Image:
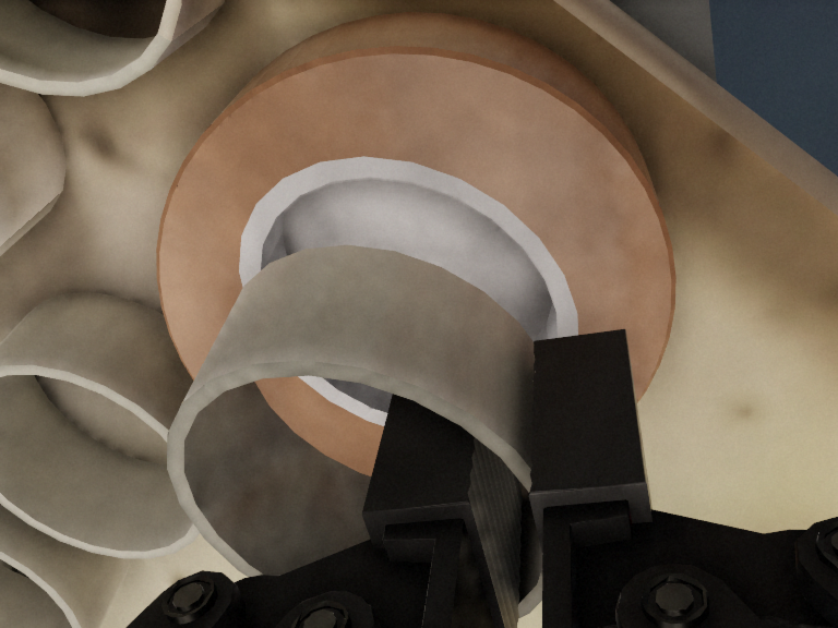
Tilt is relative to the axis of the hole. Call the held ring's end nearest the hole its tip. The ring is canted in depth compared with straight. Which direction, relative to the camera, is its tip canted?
Toward the camera
